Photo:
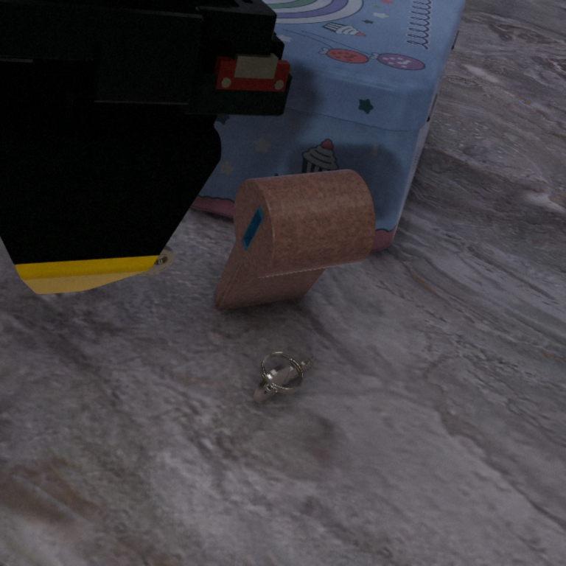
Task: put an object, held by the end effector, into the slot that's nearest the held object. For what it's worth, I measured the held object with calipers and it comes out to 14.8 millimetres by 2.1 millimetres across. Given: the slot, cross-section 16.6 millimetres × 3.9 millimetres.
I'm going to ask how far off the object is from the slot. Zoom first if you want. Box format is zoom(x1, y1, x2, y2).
zoom(130, 150, 310, 330)
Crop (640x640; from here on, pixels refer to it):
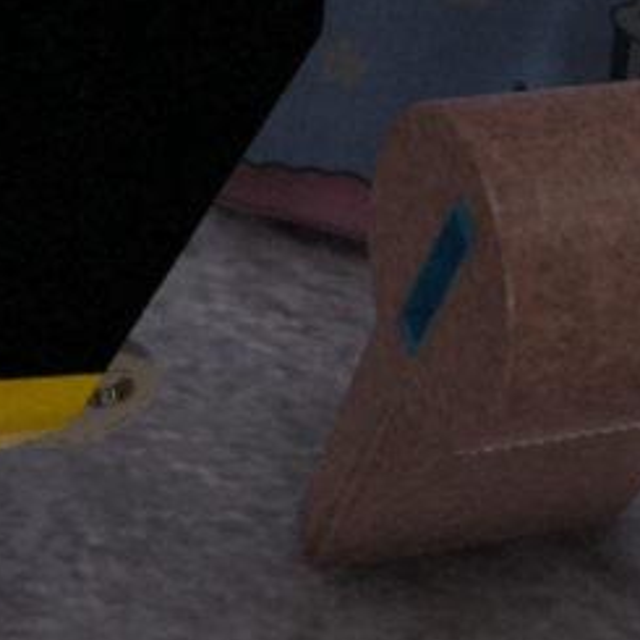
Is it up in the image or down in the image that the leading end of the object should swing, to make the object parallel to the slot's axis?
down
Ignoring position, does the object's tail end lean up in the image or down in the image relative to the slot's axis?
down
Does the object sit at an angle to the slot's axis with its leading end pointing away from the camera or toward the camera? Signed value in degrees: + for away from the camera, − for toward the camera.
-13
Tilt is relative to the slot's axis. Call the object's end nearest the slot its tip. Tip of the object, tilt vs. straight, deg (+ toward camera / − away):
13°
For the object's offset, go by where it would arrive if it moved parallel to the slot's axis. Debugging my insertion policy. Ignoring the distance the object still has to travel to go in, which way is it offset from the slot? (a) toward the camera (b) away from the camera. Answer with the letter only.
b
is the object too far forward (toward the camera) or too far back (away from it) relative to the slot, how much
too far back, 4 mm
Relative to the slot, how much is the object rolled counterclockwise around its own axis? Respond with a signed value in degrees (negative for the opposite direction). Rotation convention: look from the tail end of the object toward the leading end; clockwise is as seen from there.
4
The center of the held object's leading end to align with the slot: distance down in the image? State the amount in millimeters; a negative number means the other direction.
-4
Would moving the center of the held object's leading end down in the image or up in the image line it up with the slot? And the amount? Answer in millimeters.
up, 4 mm
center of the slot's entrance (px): [434, 279]
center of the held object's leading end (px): [155, 368]
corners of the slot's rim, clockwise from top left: [453, 208], [467, 247], [416, 347], [403, 310]
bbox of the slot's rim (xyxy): [403, 208, 467, 347]
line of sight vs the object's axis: 87°
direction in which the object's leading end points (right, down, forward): [0.94, -0.27, 0.18]
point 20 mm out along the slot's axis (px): [217, 307]
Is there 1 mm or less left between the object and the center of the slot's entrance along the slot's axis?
no
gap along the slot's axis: 25 mm
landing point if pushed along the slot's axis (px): [425, 331]
